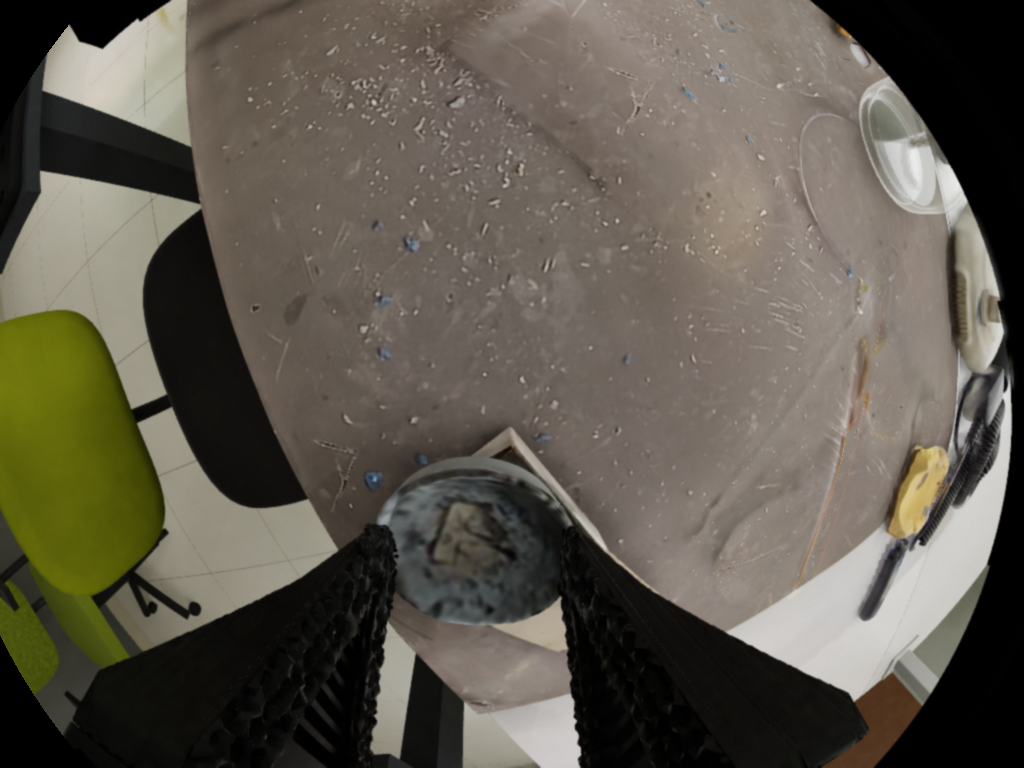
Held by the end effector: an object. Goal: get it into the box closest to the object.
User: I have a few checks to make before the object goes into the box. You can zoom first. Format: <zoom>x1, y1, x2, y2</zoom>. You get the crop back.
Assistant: <zoom>190, 200, 690, 700</zoom>
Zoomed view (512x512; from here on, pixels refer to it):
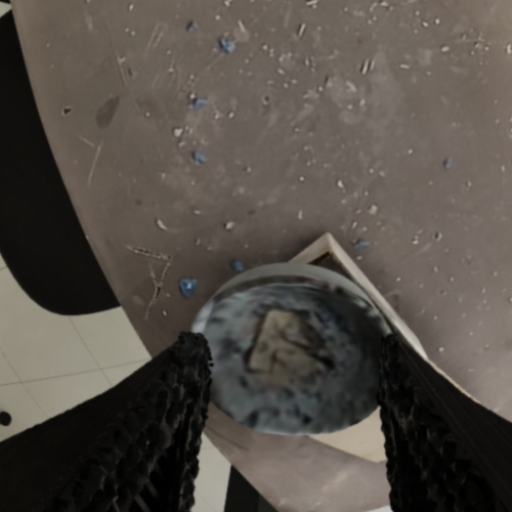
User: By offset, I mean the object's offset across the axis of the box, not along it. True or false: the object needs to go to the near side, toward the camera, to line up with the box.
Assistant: False
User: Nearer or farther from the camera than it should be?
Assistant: nearer
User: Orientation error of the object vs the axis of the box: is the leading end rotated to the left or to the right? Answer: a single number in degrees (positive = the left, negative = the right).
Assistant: 0
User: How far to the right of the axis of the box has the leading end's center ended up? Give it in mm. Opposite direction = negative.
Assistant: -7.6
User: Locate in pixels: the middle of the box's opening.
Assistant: (318, 359)
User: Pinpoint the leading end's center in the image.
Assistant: (292, 341)
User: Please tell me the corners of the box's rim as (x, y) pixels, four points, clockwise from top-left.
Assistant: (204, 345), (331, 255), (427, 364), (309, 434)
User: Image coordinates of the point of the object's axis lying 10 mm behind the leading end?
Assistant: (291, 362)
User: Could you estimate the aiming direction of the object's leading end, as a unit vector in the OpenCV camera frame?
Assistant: [-0.05, -0.20, 0.98]
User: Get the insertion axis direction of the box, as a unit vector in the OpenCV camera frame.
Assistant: [-0.06, -0.22, 0.97]
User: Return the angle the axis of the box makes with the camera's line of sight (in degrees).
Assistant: 37
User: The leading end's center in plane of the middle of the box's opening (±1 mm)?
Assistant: no
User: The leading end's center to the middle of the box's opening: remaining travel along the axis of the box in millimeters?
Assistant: 11.2 mm
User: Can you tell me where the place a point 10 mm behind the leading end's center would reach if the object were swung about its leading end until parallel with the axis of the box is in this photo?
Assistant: (291, 363)
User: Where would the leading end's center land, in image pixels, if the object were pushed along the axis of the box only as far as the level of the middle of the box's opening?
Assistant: (293, 320)
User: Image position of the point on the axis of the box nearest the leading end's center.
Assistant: (319, 381)
